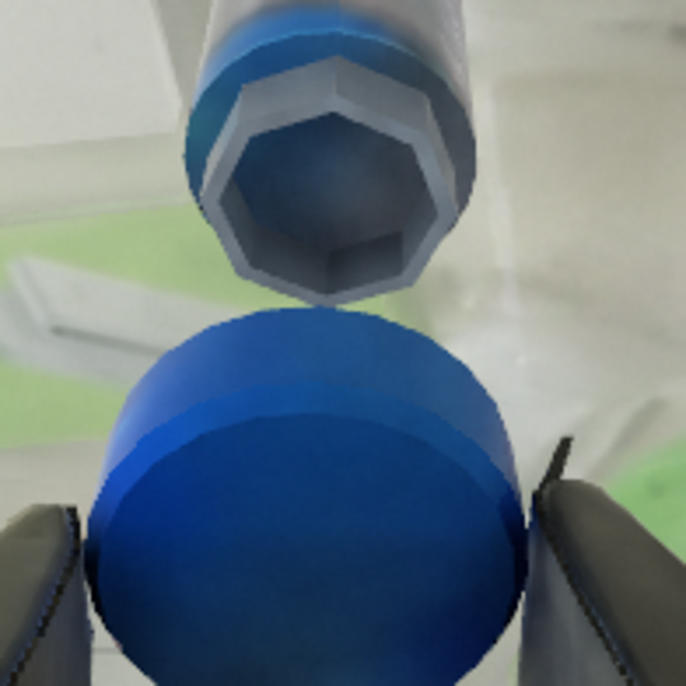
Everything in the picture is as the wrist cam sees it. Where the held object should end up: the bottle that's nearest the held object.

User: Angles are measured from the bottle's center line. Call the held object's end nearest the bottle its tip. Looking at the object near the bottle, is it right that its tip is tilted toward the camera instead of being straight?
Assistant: No
